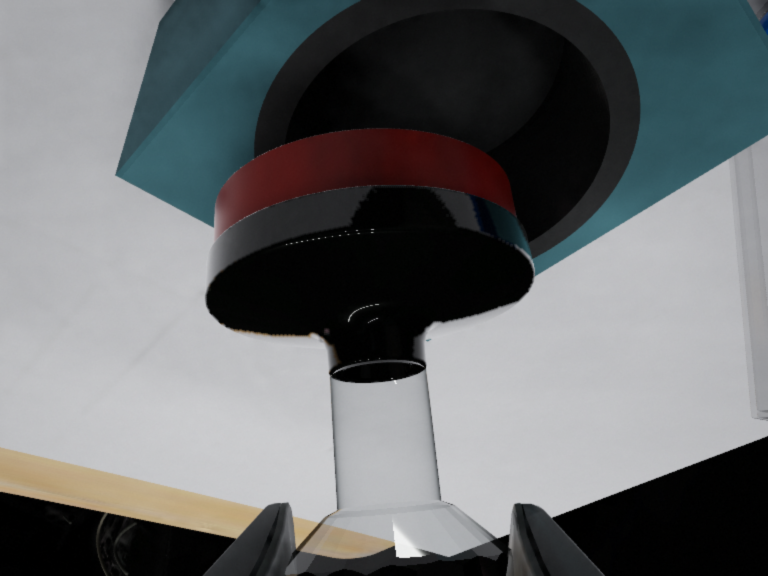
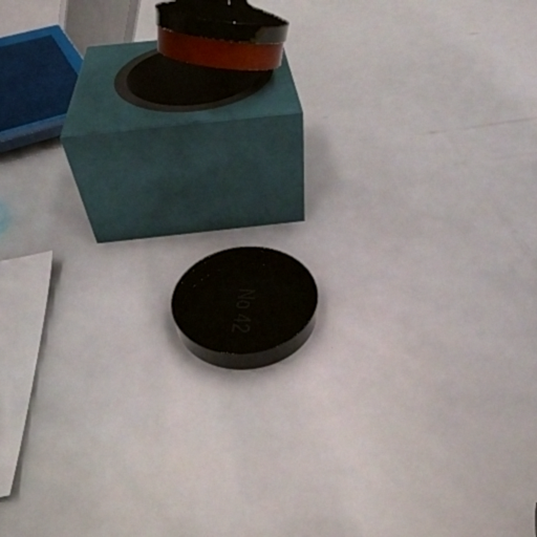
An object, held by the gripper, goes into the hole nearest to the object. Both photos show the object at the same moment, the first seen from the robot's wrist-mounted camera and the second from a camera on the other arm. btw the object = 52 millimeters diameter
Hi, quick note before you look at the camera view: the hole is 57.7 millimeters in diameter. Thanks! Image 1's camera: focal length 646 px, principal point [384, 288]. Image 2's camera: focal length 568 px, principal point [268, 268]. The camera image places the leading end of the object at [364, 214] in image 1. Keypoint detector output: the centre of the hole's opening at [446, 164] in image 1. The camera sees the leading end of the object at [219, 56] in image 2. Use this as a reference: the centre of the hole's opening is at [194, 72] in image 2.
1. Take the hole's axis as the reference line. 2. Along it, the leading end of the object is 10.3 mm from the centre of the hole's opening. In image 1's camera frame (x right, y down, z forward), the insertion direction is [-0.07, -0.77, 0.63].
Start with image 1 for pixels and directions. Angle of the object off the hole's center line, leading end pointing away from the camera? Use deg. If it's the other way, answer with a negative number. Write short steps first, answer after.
If it were straight, the object would be seen about 44° from end-on
It's seen about 62° from end-on
Its rear end leans 62 - 44 = 18° away from the camera, so its leading end points toward the camera
=> -18
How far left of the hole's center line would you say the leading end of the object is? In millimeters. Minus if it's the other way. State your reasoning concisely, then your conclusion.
Leading end at [364, 214], hole at [446, 164]
Gap along the axis ≈ 10.3 mm
Pushed straight in, it lands at [361, 174]
Its miss has a component of 85.5 px left
Scale that way ≈ 5.57 px/mm
Offset = 85.5 / 5.57 = 15.4 mm
=> 15.4
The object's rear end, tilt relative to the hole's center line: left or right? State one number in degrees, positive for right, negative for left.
-1
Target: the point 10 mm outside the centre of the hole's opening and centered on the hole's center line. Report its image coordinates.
[454, 202]
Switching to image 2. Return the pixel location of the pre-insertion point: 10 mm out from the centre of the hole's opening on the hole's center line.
[190, 49]
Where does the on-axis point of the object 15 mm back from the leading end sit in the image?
[223, 15]
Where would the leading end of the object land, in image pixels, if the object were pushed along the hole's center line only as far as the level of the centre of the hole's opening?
[222, 80]
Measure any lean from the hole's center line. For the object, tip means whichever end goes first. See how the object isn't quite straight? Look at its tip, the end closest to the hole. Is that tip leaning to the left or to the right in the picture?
Left
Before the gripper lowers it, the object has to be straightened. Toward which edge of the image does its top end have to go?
Left
